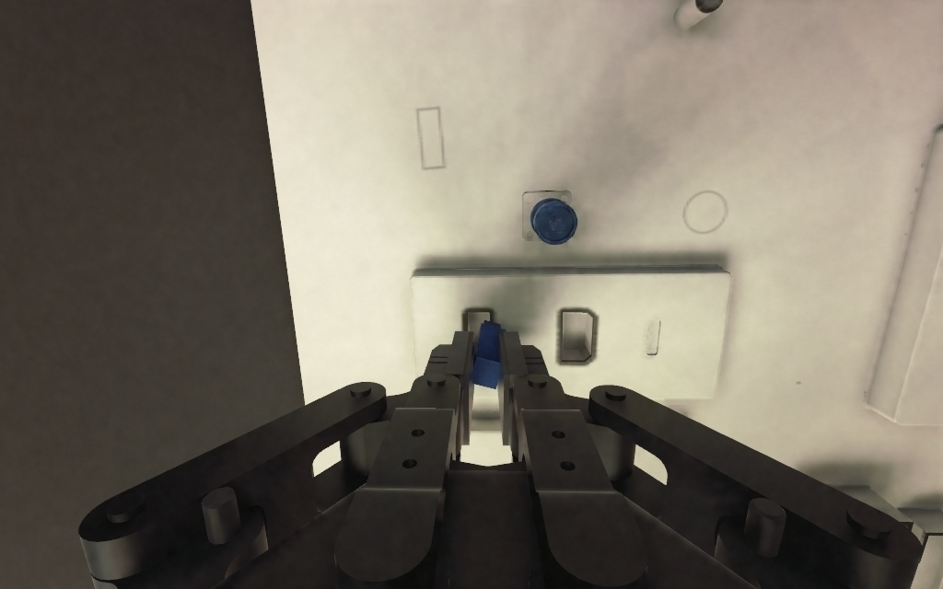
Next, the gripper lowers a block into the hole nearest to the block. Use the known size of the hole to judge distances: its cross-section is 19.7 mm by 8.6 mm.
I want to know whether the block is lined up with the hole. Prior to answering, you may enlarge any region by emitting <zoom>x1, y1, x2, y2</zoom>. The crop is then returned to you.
<zoom>450, 300, 550, 400</zoom>
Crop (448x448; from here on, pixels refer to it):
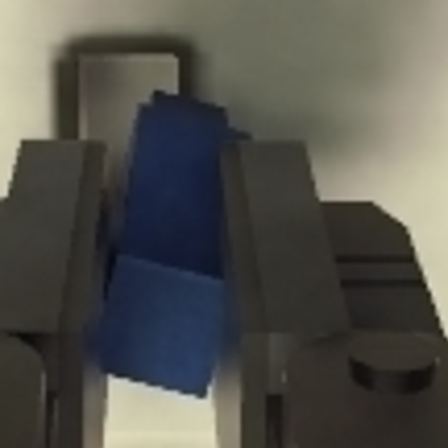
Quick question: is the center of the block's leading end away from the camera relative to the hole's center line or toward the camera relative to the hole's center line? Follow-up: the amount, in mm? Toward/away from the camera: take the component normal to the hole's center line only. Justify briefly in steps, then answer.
Leading end at (165, 193), hole at (130, 167)
Gap along the axis ≈ 0.7 mm
Pushed straight in, it lands at (165, 190)
Its miss has a component of 21.2 px away from the camera
Scale that way ≈ 10.94 px/mm
Offset = 21.2 / 10.94 = 1.9 mm
Answer: away, 1.9 mm
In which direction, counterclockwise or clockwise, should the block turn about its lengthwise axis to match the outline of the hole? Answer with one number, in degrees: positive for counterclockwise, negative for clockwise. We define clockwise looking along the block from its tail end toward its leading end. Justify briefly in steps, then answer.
Across its leading end, its midline runs from (128, 185) to (201, 201)
Matched to the hole, that would run from (127, 193) to (202, 193)
So it's rolled about 14° clockwise
Answer: 14
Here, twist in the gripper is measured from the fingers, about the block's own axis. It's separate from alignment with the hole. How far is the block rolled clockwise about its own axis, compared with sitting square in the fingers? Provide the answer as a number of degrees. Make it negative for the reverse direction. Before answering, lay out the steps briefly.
Across its leading end, its midline runs from (128, 185) to (201, 201)
Square in the fingers, that would run from (127, 193) to (202, 193)
So it's rolled about 13° clockwise
Answer: 13
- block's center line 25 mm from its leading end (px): (164, 320)
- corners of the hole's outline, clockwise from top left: (78, 57), (181, 58), (181, 274), (81, 273)
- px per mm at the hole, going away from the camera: 11.0
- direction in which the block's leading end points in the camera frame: [0.03, -0.26, 0.96]
